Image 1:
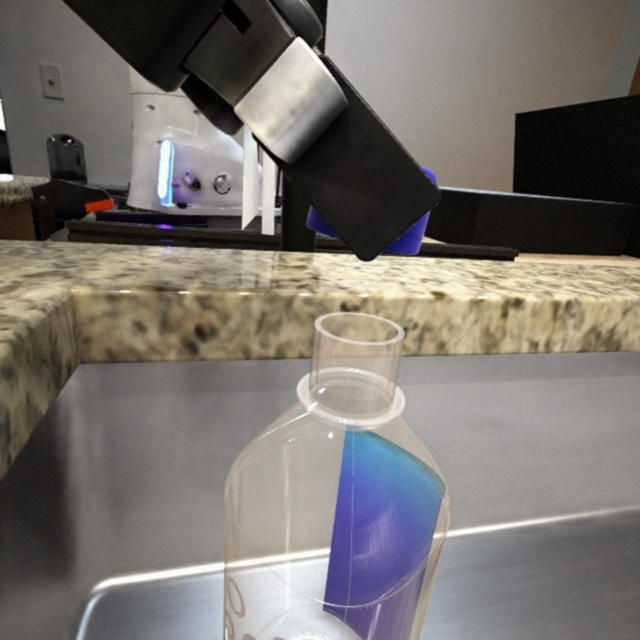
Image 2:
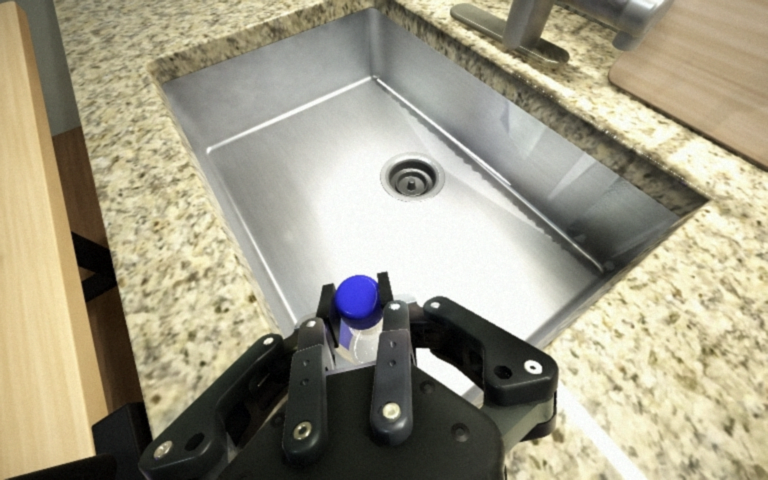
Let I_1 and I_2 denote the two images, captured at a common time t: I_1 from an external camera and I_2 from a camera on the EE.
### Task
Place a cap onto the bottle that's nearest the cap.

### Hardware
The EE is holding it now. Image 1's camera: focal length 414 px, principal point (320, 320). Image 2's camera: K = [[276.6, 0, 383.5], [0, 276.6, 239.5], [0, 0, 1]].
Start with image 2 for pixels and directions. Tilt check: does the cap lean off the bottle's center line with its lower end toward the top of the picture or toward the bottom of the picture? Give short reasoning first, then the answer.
Lower end at (362, 307)
10 mm back along its center line: (360, 300)
If it were straight, that would be at (361, 302)
The difference has a component of 2.0 px toward the top of the picture
At about 1.61 px/mm, that's 2.0 / 1.61 = 1.2 mm
Its back end leans asin(1.2 / 10) = 7° that way, so its lower end points toward the bottom of the picture
Final answer: Down

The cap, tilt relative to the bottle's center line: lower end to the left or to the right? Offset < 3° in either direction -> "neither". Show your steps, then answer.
Lower end at (362, 307)
10 mm back along its center line: (360, 300)
If it were straight, that would be at (361, 302)
The difference has a component of 1.2 px to the left
At about 1.62 px/mm, that's 1.2 / 1.62 = 0.7 mm
Its back end leans asin(0.7 / 10) = 4° that way, so its lower end points to the right
Final answer: Right
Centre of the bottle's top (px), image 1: (359, 327)
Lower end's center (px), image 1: (361, 238)
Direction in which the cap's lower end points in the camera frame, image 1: [-0.23, 0.92, 0.31]
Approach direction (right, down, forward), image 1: [-0.09, 0.94, 0.34]
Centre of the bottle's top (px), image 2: (365, 312)
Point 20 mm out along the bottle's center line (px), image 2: (362, 305)
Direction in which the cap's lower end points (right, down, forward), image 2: [0.10, 0.58, 0.81]
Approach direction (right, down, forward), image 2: [0.03, 0.47, 0.88]
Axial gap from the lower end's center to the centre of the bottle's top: 24.3 mm
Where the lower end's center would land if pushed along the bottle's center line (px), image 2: (366, 315)
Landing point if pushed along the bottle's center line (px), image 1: (351, 325)
